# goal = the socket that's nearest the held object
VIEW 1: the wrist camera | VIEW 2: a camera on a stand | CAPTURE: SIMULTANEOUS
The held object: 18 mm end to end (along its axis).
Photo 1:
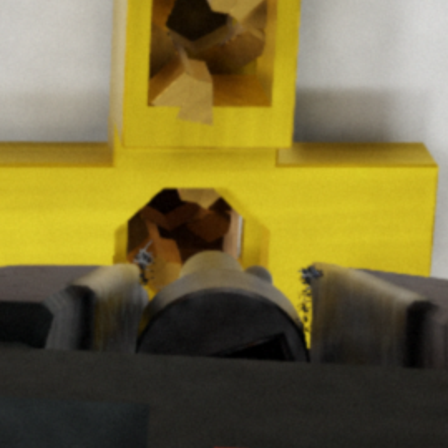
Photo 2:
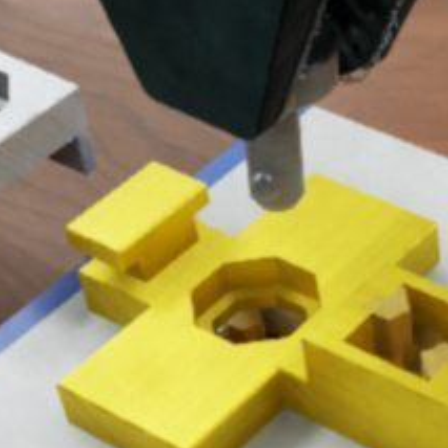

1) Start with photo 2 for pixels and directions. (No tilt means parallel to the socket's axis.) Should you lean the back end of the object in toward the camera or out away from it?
toward

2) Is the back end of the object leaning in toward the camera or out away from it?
away

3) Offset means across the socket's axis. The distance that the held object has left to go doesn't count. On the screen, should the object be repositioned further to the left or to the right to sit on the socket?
It should be repositioned further to the left.

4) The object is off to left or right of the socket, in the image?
Right

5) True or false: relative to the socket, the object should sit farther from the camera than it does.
True

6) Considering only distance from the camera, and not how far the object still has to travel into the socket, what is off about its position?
It is too close to the camera

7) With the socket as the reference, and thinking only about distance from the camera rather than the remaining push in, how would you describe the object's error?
Closer to the camera than the target

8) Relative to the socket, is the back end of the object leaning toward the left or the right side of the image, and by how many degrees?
Toward the right side, 3 degrees
